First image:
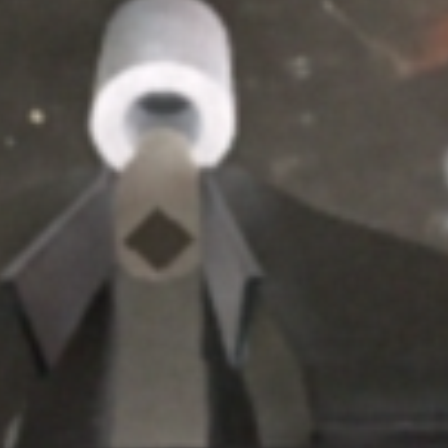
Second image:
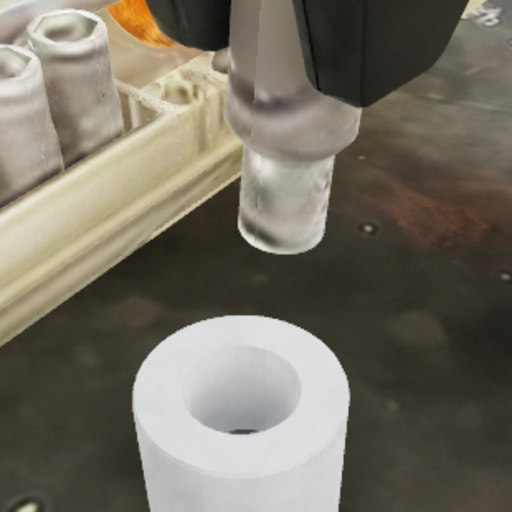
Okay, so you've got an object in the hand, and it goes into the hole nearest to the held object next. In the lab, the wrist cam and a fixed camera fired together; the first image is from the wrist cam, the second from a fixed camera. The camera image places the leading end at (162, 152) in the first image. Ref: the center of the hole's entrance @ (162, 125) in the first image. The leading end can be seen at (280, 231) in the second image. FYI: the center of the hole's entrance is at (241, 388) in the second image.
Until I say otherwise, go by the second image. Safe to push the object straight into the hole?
No. Tilt the object's back end 4.7° left and 5.5° to the near side, pivoting on its leading end. Shift the object 0.42 cm left and 0.43 cm to the near side. Then slide it straight in.

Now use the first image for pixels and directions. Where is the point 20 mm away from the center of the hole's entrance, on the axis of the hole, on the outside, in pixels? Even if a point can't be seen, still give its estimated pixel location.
(159, 194)

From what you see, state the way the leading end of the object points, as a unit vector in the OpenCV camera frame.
[-0.02, -0.39, 0.92]

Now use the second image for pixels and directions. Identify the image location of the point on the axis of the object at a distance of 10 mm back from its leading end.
(290, 137)

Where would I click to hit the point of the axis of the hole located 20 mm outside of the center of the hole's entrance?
(236, 243)

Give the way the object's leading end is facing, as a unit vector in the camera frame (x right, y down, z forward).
[-0.13, 0.73, 0.67]

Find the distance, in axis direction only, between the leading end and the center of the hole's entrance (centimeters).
1.81 cm

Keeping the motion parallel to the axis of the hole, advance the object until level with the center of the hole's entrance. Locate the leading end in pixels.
(279, 359)

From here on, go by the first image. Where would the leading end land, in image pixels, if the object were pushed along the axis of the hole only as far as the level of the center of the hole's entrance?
(165, 93)
